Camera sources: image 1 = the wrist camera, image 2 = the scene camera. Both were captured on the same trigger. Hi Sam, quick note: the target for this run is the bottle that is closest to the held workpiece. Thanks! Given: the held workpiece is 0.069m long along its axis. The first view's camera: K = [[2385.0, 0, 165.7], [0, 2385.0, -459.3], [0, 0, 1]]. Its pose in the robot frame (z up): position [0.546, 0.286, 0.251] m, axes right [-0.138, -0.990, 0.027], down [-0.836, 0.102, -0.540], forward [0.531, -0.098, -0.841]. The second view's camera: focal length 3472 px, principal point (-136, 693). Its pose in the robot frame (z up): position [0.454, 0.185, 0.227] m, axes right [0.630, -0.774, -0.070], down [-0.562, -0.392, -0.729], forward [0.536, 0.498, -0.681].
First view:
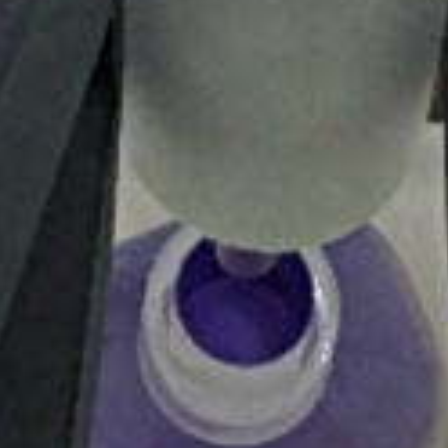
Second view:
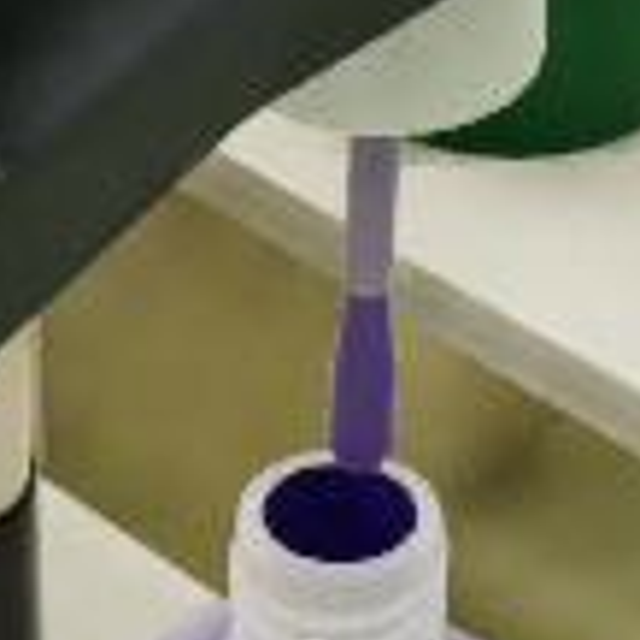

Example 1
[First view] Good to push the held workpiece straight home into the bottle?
Yes. It's lined up and straight, so push it straight in.
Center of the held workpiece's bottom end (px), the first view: (245, 254)
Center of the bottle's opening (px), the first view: (245, 293)
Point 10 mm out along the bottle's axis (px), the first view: (254, 249)
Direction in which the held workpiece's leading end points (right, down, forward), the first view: [-0.02, 0.56, 0.83]
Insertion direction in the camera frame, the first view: [-0.03, 0.54, 0.84]
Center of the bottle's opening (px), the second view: (339, 510)
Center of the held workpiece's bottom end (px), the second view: (359, 459)
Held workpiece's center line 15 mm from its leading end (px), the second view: (369, 246)
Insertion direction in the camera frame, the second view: [0.07, 0.73, 0.68]
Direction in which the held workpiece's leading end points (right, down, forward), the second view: [0.06, 0.74, 0.67]
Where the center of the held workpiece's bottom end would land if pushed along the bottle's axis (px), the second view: (358, 495)
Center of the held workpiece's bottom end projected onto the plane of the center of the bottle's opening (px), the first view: (243, 266)
